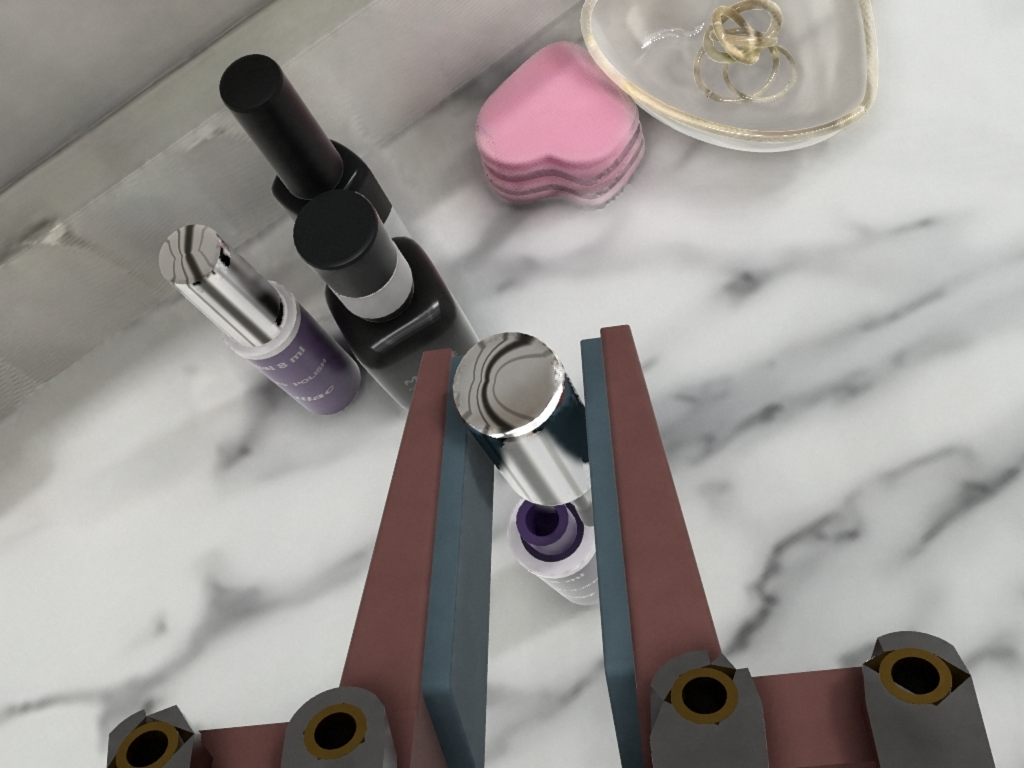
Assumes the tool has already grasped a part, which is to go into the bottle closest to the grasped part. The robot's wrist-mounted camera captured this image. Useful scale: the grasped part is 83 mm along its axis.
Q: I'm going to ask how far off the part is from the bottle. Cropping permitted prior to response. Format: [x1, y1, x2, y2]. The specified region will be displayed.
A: [460, 390, 690, 620]
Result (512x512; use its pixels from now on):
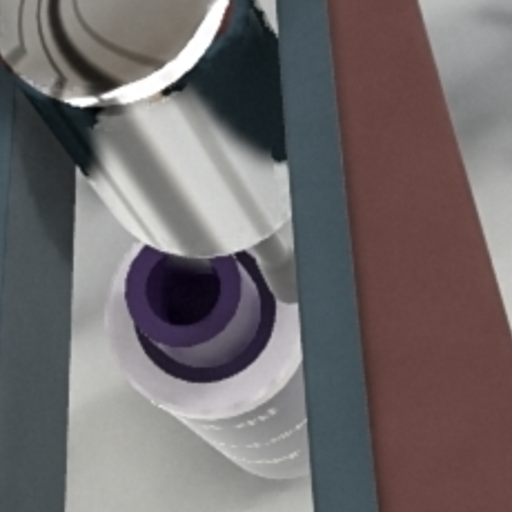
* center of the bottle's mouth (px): (183,288)
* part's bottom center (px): (291,282)
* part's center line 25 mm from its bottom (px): (251,218)
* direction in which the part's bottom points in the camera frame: [0.20, 0.32, 0.93]
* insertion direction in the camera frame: [0.19, 0.32, 0.93]
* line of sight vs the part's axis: 13.9 deg

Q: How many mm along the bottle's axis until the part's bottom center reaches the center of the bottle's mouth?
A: Can't tell exactly when looking along the axis: roughly 0 to 20 mm. A look from the side would help.
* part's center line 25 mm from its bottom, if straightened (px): (255,219)
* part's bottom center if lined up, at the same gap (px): (172,275)
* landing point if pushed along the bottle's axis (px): (299,295)

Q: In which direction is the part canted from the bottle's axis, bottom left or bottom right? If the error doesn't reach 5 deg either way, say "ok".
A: ok

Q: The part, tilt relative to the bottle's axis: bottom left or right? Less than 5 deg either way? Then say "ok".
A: ok

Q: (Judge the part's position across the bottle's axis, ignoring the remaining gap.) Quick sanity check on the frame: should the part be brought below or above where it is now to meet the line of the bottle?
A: Above
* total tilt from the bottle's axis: 0.7 deg
